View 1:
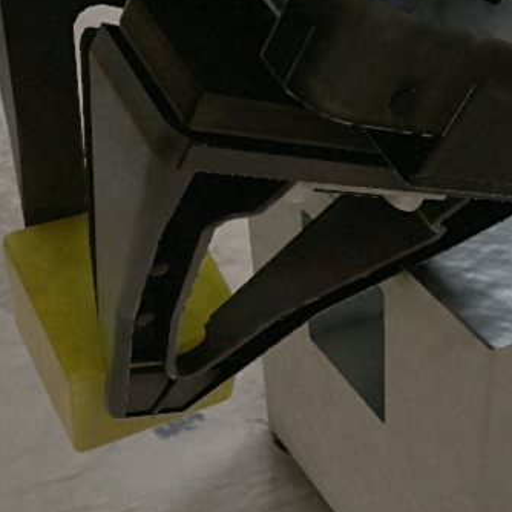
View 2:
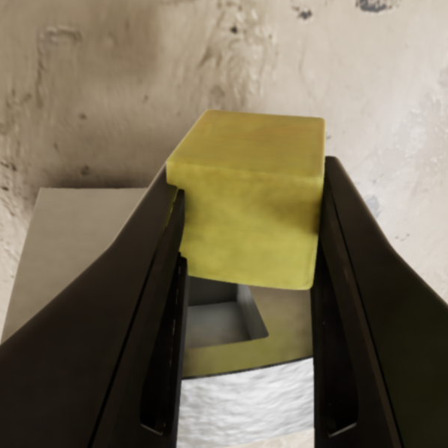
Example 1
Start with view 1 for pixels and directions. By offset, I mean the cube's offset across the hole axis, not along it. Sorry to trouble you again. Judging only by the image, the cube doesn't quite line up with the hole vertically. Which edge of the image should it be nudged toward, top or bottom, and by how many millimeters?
Bottom, 10.7 mm
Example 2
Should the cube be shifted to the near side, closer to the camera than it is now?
Yes
